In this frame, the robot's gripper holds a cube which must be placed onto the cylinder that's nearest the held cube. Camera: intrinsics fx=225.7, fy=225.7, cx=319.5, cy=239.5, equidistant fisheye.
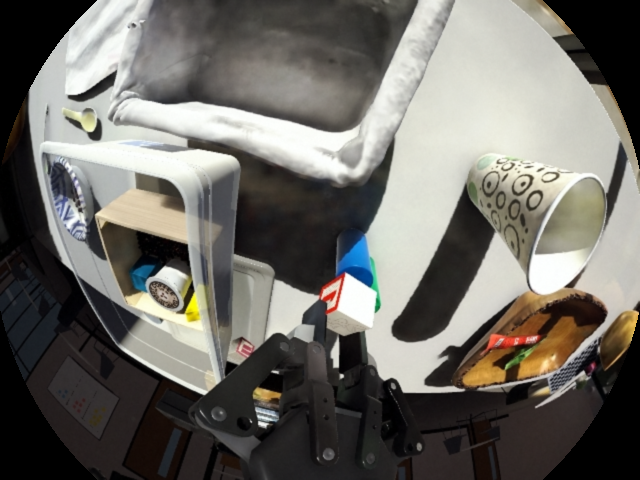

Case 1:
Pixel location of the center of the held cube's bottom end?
(349, 289)
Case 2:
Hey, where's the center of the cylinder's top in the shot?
(354, 281)
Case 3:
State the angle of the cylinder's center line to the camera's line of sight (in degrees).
40.7°
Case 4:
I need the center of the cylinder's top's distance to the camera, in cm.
17.6 cm
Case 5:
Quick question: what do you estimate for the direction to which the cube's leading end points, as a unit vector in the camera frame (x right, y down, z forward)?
[0.25, -0.67, 0.70]
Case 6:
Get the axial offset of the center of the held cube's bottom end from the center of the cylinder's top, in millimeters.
7.5 mm
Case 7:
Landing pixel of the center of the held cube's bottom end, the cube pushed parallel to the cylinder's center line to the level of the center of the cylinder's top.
(349, 283)
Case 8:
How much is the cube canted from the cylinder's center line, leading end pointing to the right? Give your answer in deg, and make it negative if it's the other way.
+10.4
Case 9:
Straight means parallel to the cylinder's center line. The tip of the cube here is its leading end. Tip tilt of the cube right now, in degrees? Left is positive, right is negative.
-10.4°
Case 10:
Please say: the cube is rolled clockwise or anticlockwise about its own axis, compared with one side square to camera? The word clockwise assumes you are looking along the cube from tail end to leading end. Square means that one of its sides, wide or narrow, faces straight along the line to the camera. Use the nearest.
Clockwise
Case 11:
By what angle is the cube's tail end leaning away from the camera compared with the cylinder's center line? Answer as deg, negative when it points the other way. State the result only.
+12.2
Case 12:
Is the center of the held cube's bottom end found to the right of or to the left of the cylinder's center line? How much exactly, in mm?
Left, 4.5 mm
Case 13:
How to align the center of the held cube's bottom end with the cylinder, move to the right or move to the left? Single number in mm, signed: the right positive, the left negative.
+4.5
